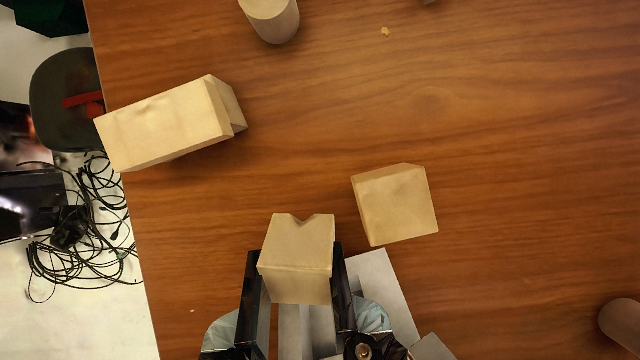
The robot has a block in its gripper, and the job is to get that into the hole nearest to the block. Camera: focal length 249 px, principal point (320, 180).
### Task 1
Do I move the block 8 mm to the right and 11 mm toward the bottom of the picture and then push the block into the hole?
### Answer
Not yet. Swing the block's tail end 14° to the left, pivoting on its leading end. Roll it 12° anticlockwise, as seen from its tail end. Then make that move, and guide it straight in.
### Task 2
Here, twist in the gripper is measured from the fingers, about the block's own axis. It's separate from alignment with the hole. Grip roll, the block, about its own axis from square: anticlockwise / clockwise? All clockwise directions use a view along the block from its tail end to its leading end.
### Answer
clockwise
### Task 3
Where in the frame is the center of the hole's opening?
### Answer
(332, 314)
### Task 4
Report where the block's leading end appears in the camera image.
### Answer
(305, 275)
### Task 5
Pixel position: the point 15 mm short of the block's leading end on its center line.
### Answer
(301, 257)
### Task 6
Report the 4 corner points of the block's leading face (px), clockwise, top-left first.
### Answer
(282, 249), (335, 251), (333, 306), (269, 303)
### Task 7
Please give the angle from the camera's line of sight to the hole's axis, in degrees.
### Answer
26°
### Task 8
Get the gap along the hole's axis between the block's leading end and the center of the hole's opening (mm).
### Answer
21 mm
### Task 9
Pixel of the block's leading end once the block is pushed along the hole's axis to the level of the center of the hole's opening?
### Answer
(317, 294)
